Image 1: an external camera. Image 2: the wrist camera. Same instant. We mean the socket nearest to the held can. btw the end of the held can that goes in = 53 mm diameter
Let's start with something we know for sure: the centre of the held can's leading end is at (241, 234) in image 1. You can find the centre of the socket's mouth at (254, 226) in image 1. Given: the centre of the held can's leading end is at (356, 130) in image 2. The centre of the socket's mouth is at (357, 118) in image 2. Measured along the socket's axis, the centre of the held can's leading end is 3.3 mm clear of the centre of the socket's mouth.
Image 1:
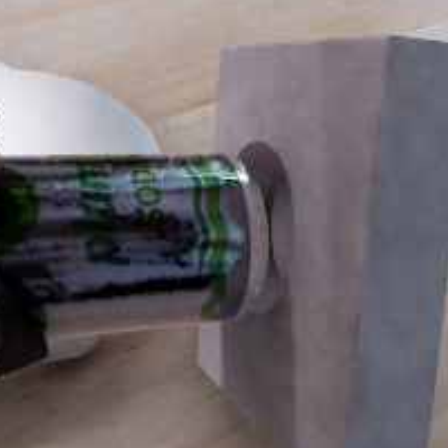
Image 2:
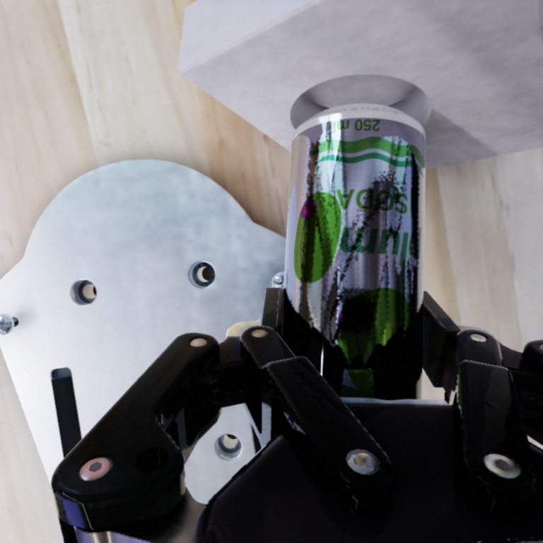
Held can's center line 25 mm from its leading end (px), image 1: (166, 239)
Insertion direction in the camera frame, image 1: [0.91, 0.02, 0.40]
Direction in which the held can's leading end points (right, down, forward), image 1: [0.93, -0.03, 0.37]
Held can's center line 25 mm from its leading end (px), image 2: (354, 190)
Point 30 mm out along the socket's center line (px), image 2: (355, 189)
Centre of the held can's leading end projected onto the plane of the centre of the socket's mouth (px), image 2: (356, 123)
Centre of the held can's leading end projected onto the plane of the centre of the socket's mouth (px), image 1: (250, 234)
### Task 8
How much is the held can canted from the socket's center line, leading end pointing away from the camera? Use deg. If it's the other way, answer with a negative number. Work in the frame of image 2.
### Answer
-4
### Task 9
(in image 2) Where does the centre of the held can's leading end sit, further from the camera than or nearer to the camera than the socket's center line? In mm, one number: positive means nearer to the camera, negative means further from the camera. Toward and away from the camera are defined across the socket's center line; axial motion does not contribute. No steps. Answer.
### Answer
-3.7
